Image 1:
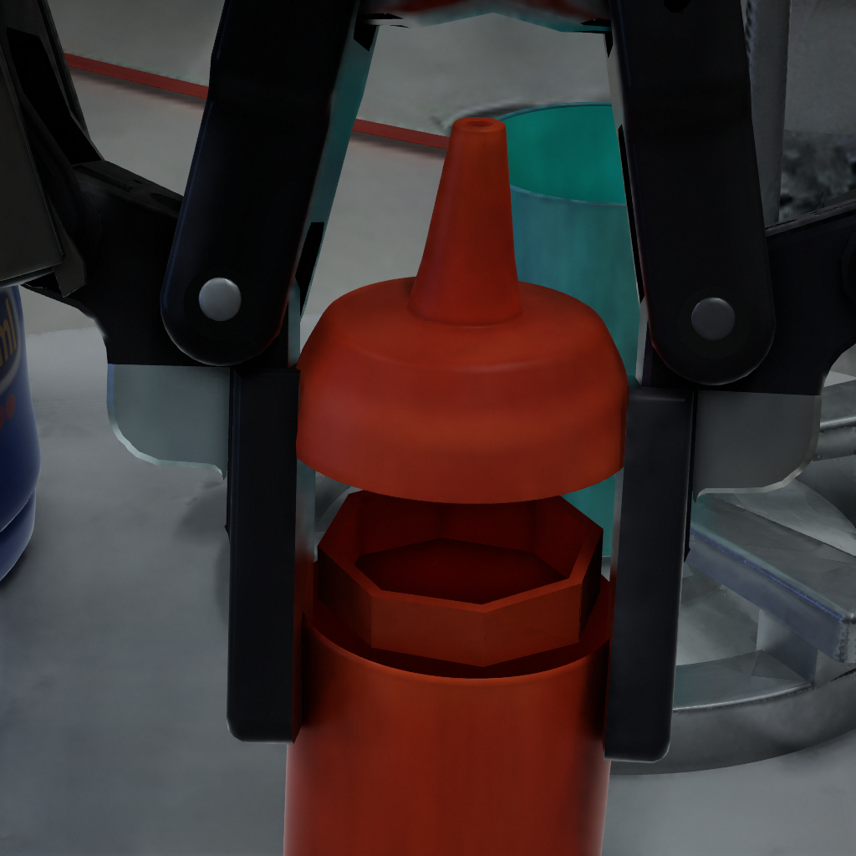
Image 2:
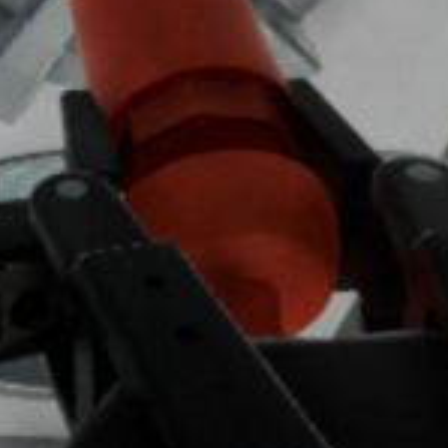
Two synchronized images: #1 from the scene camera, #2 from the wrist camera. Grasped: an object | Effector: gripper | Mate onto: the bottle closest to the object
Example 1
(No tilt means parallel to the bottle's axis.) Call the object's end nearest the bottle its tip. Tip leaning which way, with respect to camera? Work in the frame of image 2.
Away from the camera.
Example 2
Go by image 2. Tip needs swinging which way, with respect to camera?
Toward the camera.
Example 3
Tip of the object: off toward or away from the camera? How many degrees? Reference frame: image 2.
Away, 5°
